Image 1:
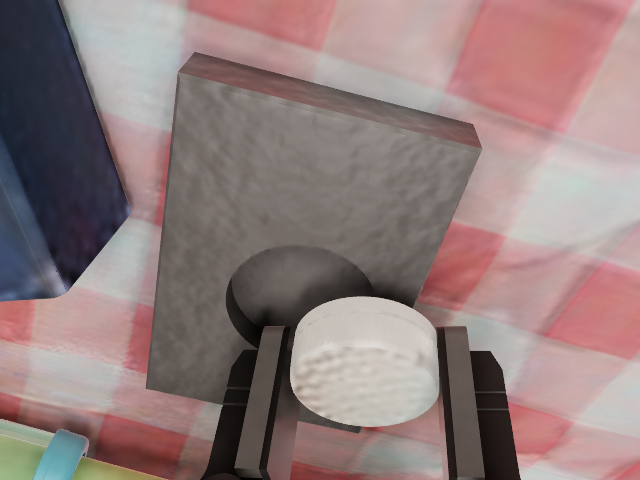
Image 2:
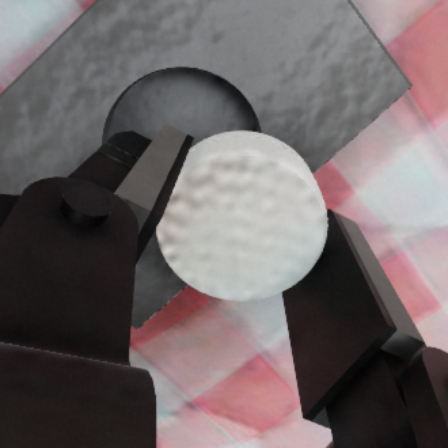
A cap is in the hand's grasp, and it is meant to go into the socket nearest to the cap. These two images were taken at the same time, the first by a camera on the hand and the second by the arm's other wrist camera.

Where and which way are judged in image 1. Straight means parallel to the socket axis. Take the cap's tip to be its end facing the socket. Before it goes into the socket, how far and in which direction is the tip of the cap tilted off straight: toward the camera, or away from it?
10° toward the camera
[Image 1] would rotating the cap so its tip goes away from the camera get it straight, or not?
yes
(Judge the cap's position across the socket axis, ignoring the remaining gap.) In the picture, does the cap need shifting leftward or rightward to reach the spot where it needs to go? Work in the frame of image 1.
It needs shifting leftward.
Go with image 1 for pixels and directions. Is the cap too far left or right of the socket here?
right
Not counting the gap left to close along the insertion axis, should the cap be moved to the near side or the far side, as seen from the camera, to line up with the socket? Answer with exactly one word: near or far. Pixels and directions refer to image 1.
near
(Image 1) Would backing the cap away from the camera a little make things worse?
Yes
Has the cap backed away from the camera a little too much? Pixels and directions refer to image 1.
Yes
